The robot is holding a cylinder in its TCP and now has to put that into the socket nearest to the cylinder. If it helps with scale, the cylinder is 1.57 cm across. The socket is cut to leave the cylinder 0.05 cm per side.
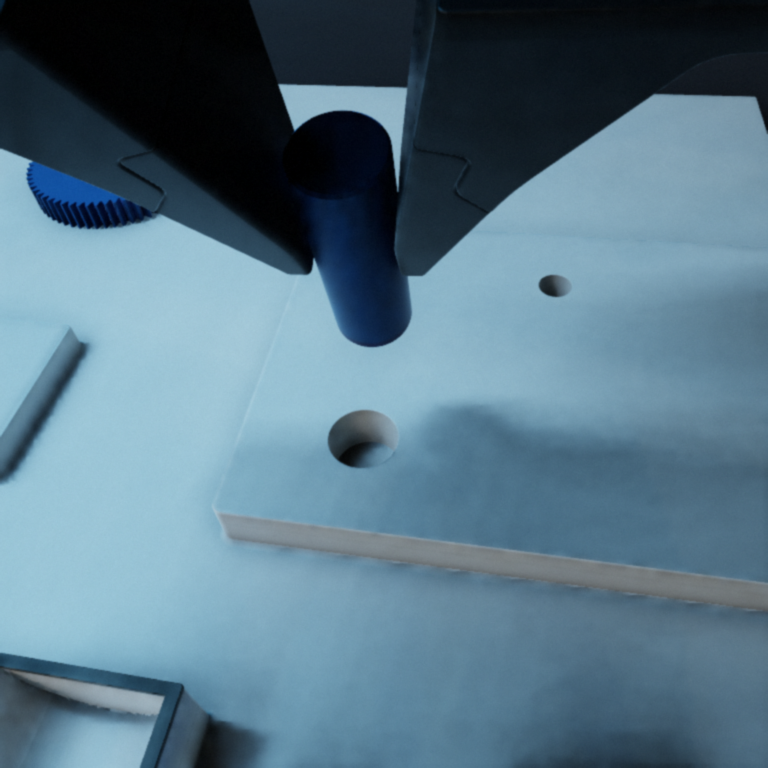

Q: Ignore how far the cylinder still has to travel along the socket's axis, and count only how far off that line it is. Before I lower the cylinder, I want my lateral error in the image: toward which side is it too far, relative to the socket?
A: The right.
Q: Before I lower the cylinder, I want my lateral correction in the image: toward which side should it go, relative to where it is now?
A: The left.
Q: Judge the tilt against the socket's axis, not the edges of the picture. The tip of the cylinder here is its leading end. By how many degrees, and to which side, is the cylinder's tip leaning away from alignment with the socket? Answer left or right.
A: 4 degrees, right
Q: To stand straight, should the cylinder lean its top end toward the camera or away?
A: away
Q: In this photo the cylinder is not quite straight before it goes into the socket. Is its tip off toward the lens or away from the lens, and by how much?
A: Away from the lens, 17°
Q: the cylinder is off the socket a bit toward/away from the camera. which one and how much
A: away, 5.4 mm
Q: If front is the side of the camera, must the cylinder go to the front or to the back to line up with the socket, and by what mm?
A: To the front, 5.4 mm.
